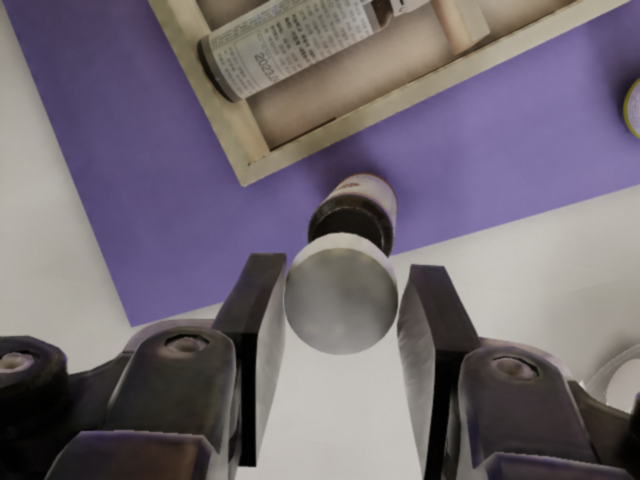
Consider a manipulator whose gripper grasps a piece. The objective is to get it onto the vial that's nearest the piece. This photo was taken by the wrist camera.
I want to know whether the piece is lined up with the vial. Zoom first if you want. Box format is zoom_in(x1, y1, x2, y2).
zoom_in(260, 170, 450, 360)
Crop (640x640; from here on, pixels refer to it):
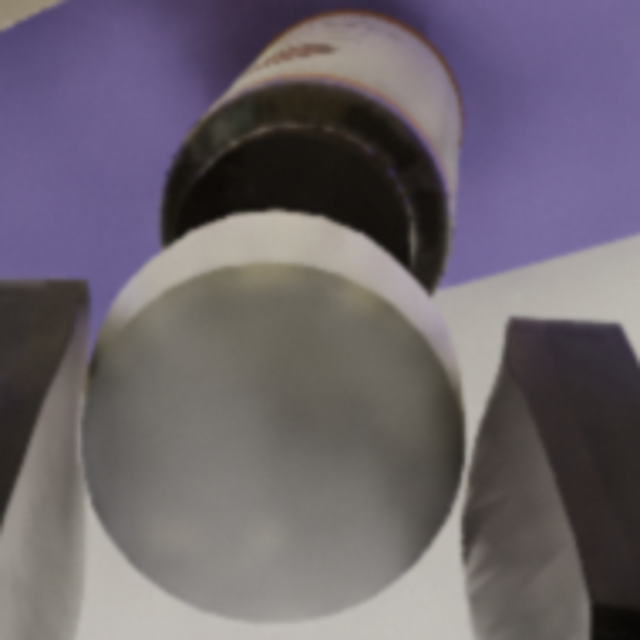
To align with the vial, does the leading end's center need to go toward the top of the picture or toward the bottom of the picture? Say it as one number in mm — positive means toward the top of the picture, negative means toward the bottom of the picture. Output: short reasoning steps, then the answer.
Leading end at (275, 373), vial at (291, 253)
Gap along the axis ≈ 28.4 mm
Pushed straight on, it lands at (314, 266)
Its miss has a component of 12.1 px toward the bottom of the picture
Scale that way ≈ 12.77 px/mm
Offset = 12.1 / 12.77 = 0.9 mm
=> 0.9
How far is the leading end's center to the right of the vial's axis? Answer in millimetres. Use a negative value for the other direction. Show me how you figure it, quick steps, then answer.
Leading end at (275, 373), vial at (291, 253)
Gap along the axis ≈ 28.4 mm
Pushed straight on, it lands at (314, 266)
Its miss has a component of 23.3 px to the right
Scale that way ≈ 13.1 px/mm
Offset = 23.3 / 13.1 = 1.8 mm
=> 1.8
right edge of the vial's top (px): (412, 257)
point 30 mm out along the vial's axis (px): (243, 365)
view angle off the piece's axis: 18 degrees
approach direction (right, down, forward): [0.14, -0.22, 0.97]
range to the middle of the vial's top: 14.2 cm
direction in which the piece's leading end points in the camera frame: [0.06, -0.23, 0.97]
